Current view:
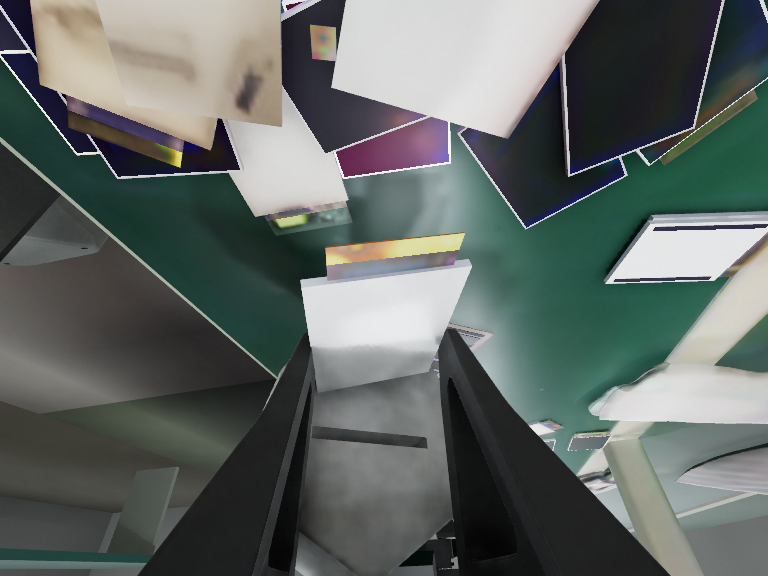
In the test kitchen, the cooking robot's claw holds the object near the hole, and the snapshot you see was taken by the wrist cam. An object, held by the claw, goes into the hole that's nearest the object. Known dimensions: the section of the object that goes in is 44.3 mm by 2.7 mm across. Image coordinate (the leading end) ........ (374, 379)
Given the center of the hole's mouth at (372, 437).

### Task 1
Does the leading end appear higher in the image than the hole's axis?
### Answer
Yes

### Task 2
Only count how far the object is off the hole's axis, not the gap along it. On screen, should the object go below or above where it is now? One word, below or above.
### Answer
below

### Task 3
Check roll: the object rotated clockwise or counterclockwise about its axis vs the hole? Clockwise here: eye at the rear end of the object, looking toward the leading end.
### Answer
Counterclockwise

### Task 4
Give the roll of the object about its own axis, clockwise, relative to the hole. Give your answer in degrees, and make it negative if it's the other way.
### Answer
-12

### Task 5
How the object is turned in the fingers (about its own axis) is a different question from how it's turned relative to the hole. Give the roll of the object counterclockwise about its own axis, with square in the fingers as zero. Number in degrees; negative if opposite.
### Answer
11

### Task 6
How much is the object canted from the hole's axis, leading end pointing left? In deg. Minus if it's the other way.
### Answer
-18

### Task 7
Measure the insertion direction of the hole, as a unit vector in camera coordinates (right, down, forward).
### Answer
[-0.39, 0.59, 0.71]

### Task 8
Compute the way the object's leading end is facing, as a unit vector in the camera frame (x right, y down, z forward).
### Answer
[-0.09, 0.62, 0.78]

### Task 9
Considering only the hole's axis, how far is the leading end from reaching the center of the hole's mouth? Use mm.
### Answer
7.0 mm

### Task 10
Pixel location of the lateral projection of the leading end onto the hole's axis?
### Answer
(380, 432)

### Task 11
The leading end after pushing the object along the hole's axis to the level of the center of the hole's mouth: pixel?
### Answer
(367, 386)
